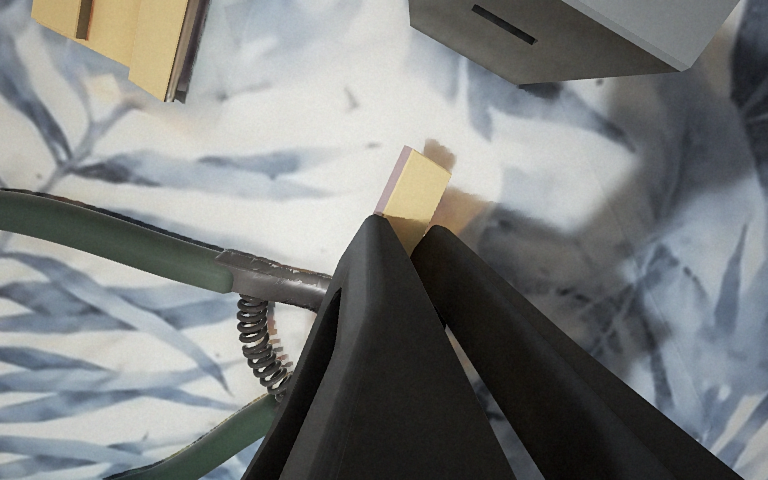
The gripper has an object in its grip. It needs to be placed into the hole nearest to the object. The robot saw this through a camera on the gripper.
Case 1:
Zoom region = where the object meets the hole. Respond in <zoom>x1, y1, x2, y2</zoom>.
<zoom>260, 0, 670, 410</zoom>
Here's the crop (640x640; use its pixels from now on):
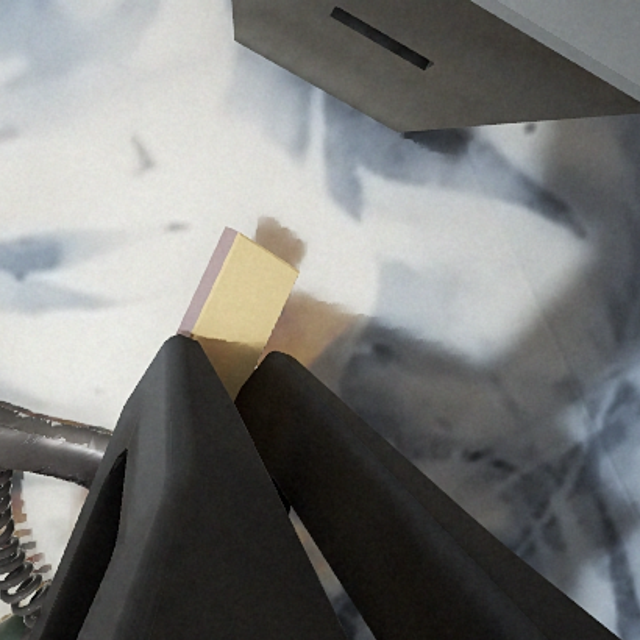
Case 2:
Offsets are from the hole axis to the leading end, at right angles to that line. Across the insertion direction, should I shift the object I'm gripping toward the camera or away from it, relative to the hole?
I should shift it toward the camera.
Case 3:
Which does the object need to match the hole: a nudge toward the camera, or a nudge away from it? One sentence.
It needs a nudge toward the camera.
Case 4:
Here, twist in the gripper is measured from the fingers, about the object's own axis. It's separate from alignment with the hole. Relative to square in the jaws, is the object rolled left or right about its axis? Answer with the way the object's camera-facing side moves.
right
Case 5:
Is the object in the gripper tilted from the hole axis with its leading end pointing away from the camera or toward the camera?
away
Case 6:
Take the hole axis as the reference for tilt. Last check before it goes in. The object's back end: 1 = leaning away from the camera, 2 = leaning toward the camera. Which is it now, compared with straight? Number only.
2
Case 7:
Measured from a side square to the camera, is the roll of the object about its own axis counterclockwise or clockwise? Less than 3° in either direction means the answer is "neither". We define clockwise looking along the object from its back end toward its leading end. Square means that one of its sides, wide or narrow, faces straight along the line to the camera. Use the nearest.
clockwise
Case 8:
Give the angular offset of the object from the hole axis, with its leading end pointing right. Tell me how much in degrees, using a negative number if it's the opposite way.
-4
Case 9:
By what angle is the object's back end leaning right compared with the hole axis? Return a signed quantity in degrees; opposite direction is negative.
4
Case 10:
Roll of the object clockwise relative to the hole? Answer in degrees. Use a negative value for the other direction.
24
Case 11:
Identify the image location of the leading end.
[266, 245]
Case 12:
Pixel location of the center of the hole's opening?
[382, 39]
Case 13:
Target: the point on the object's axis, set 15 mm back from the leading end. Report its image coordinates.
[213, 357]
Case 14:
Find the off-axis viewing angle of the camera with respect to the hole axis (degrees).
78°
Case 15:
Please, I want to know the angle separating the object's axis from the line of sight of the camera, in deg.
88°
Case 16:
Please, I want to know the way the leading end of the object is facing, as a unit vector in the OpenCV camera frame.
[0.41, -0.89, -0.20]
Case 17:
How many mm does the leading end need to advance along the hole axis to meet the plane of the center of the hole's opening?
23 mm
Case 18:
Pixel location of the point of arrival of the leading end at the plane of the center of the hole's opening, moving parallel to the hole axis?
[372, 51]
